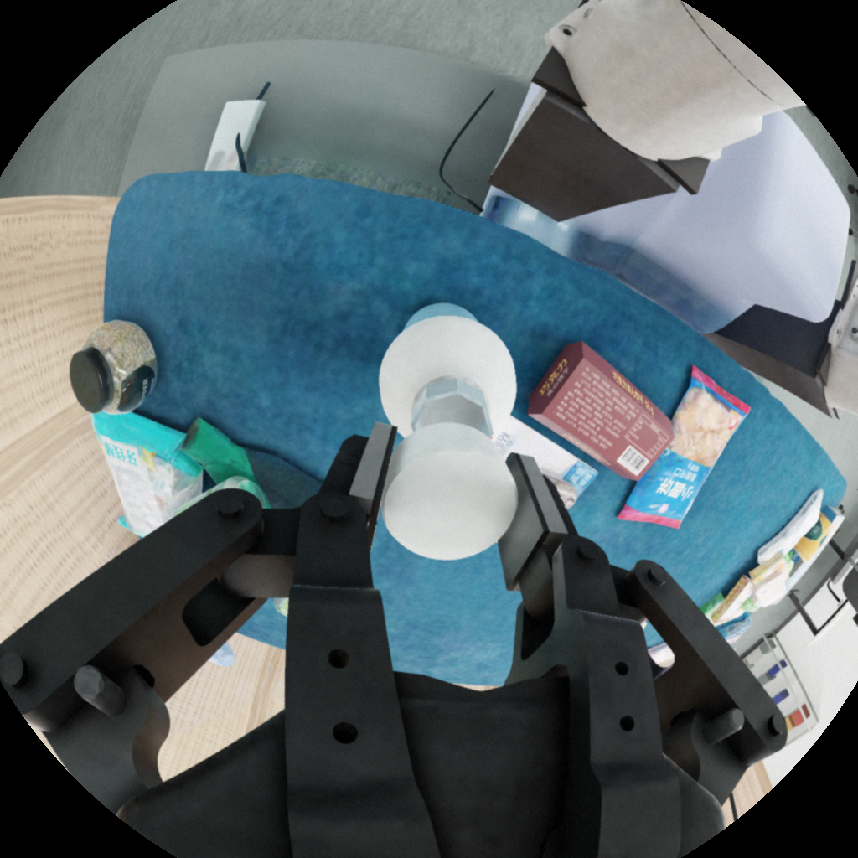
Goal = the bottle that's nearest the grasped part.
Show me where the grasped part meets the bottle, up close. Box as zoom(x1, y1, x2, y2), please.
zoom(320, 340, 570, 590)
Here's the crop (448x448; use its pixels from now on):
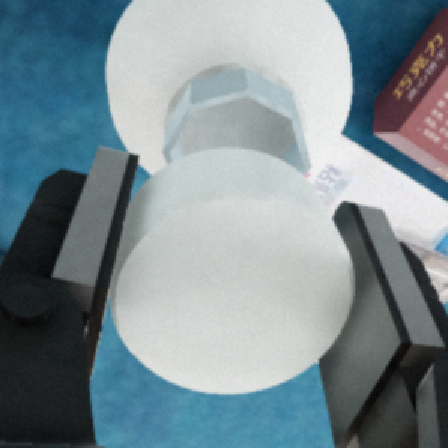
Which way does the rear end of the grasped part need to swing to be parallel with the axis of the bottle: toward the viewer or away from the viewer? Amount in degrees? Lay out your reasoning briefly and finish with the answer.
If it were straight, the grasped part would be seen about 35° from end-on
It's seen about 29° from end-on
Its rear end leans 35 - 29 = 6° toward the viewer, so its leading end points away from the viewer
So: 6° away
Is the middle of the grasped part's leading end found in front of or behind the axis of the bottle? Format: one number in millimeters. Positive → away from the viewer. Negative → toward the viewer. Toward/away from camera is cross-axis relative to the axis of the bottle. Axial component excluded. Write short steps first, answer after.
Leading end at (225, 249), bottle at (237, 160)
Gap along the axis ≈ 26.5 mm
Pushed straight on, it lands at (222, 174)
Its miss has a component of 13.4 px away from the viewer
Scale that way ≈ 4.36 px/mm
Offset = 13.4 / 4.36 = 3.1 mm
So: 3.1
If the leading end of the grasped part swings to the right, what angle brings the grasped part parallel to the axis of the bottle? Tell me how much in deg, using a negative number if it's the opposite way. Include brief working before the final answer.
Leading end at (225, 249)
10 mm back along its center line: (230, 280)
If it were straight, that would be at (227, 286)
The difference has a component of 3.5 px to the right
At about 6.51 px/mm, that's 3.5 / 6.51 = 0.5 mm
Its rear end leans asin(0.5 / 10) = 3° that way, so its leading end points to the left
So: 3
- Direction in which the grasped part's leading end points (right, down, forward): [-0.03, -0.35, 0.93]
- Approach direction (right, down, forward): [0.02, -0.45, 0.89]
